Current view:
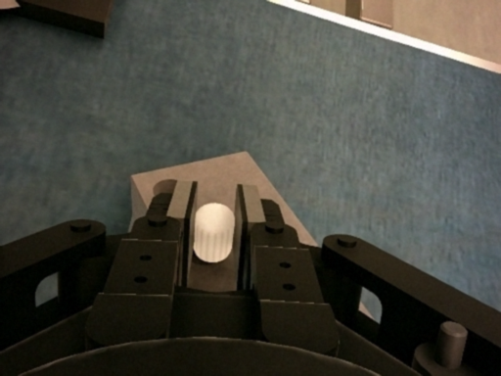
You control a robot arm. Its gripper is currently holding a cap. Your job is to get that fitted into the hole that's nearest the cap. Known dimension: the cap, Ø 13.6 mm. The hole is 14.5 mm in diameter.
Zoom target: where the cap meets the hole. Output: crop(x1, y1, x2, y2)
crop(150, 180, 260, 290)
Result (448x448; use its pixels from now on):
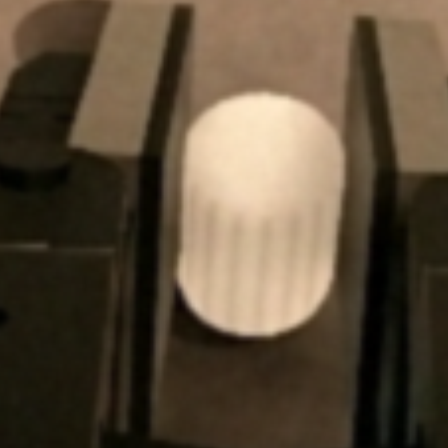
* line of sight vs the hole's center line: 42.3 degrees
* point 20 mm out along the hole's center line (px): (228, 126)
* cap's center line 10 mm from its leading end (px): (259, 209)

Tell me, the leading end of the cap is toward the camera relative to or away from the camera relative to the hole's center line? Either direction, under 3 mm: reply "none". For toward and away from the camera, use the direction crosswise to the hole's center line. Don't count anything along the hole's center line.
toward
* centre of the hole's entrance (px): (216, 285)
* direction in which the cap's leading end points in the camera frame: [-0.10, 0.67, 0.73]

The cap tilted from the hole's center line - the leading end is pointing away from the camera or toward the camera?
away

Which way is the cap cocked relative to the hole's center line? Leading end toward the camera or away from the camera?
away
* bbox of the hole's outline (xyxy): [137, 227, 295, 346]
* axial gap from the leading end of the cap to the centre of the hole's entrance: 6 mm
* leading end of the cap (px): (253, 279)
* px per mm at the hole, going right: 10.9
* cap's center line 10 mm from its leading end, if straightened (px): (260, 199)
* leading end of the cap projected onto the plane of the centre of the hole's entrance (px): (249, 322)

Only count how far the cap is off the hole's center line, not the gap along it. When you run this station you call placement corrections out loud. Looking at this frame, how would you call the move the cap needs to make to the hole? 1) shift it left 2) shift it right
1
